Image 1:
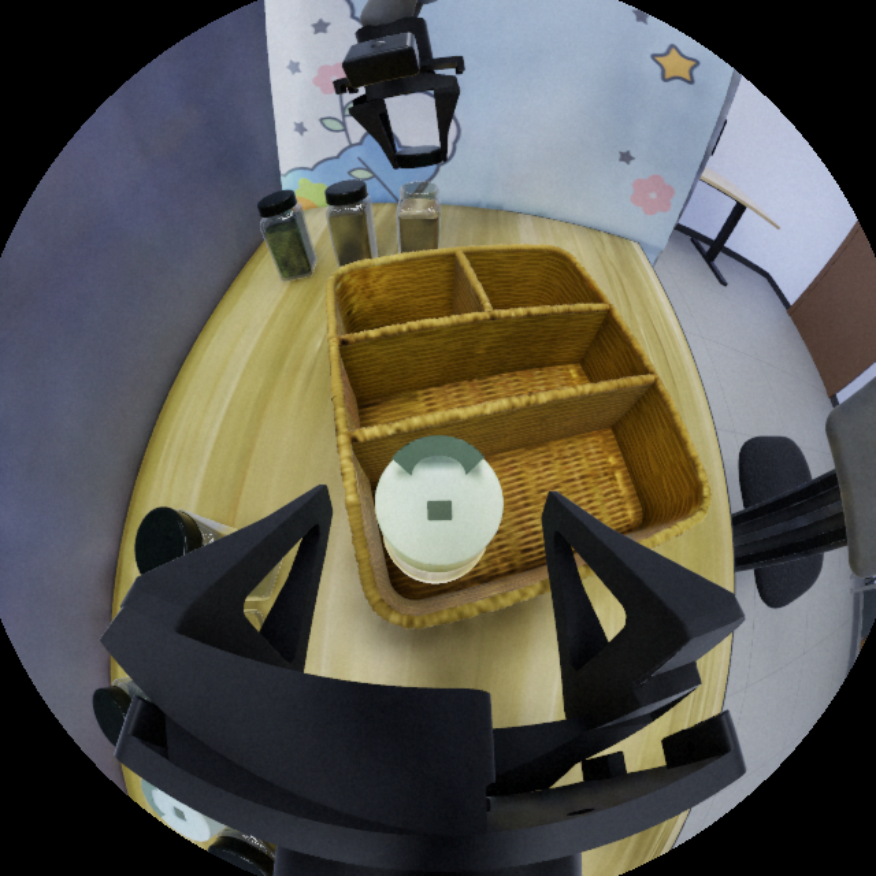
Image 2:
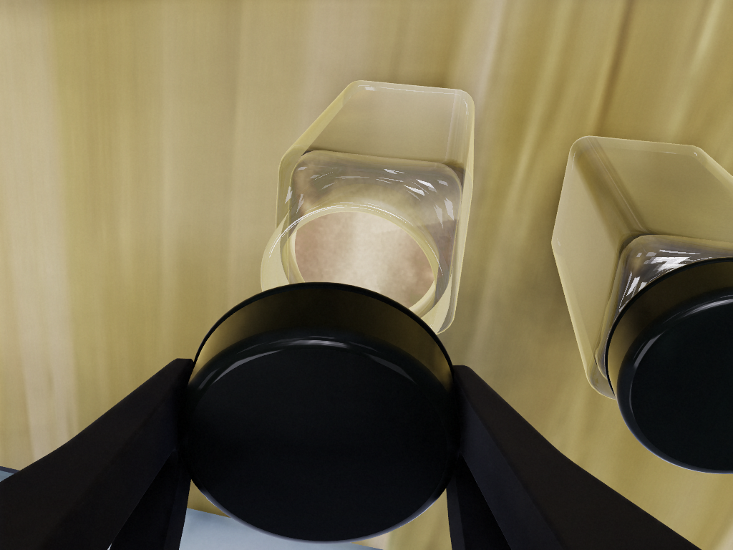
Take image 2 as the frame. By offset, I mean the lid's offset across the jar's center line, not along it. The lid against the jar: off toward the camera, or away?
away
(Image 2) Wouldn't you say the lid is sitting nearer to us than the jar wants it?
No
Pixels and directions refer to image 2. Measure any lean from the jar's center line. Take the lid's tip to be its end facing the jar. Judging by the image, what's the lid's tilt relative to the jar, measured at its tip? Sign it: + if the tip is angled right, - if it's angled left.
-8°
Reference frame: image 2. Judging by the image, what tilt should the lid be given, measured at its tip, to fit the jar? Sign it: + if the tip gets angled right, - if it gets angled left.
8°
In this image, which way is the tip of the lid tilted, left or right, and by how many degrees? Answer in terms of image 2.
Left, 8 degrees
